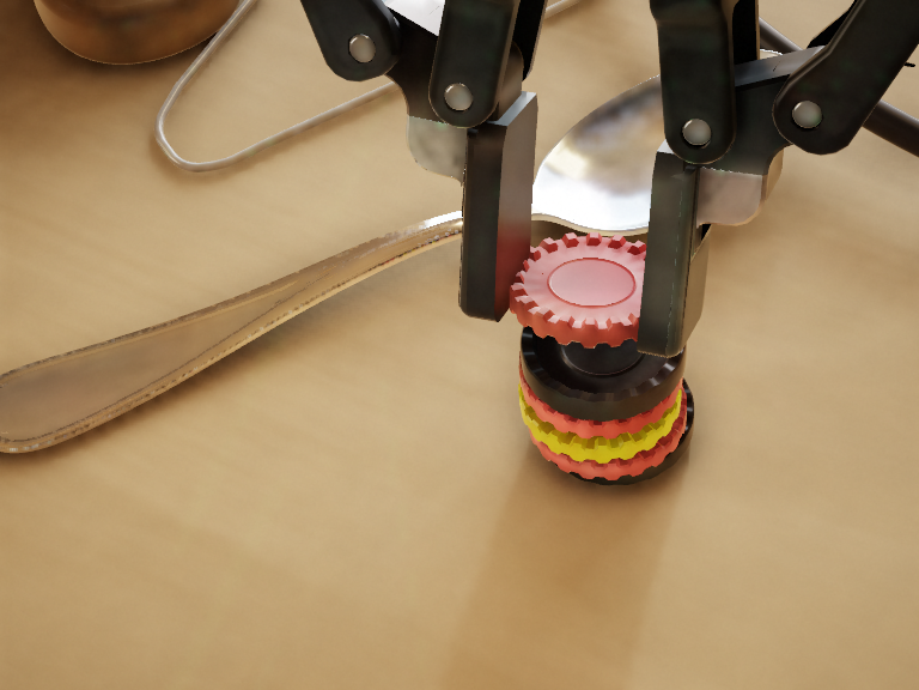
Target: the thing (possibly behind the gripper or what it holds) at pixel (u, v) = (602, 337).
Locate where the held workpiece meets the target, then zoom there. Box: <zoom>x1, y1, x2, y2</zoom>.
<zoom>450, 110, 770, 430</zoom>
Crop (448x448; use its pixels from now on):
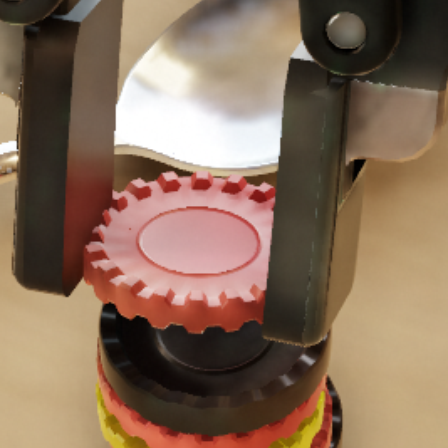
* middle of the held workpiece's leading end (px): (198, 265)
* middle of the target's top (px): (214, 318)
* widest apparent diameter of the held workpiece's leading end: 237 px
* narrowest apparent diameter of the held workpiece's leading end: 133 px
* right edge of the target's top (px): (332, 313)
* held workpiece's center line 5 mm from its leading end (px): (199, 235)
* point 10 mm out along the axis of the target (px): (212, 270)
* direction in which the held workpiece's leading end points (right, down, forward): [0.01, 0.81, 0.58]
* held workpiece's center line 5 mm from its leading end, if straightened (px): (197, 241)
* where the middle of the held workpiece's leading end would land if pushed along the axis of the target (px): (200, 307)
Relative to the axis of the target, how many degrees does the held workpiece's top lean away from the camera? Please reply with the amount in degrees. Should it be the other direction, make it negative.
14
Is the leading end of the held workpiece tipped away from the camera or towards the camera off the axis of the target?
towards
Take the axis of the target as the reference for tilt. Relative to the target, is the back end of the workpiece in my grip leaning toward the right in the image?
Yes
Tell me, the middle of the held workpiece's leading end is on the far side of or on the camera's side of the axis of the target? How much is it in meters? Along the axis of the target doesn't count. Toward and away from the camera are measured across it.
far side, 0.0021 m
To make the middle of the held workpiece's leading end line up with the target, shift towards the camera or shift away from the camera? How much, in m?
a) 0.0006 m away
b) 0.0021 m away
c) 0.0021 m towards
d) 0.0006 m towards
c
